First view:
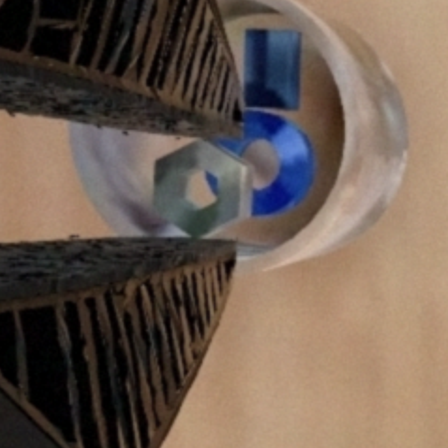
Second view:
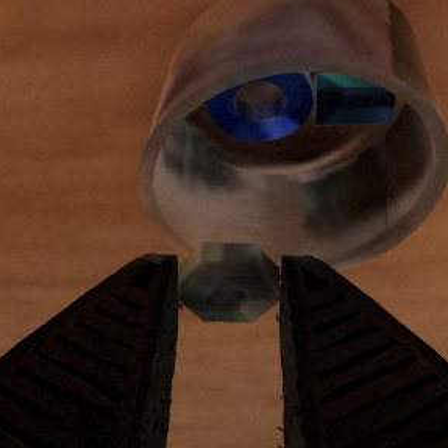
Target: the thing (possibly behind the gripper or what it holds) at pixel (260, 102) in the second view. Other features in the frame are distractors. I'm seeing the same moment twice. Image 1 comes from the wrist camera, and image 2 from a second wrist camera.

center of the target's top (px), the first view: (254, 163)
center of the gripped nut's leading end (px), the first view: (210, 188)
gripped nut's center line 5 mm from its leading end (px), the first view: (196, 188)
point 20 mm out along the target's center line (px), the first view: (195, 155)
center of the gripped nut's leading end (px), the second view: (229, 267)
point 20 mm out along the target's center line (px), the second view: (264, 201)
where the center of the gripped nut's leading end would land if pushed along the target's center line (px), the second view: (229, 129)
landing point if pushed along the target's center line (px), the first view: (286, 195)
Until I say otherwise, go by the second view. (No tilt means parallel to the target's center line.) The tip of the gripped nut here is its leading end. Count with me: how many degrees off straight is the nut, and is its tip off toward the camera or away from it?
5 degrees, toward the camera.
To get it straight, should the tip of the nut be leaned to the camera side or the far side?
Lean it 5° to the far side.
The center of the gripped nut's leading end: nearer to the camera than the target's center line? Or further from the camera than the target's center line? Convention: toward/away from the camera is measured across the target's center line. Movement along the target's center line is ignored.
further
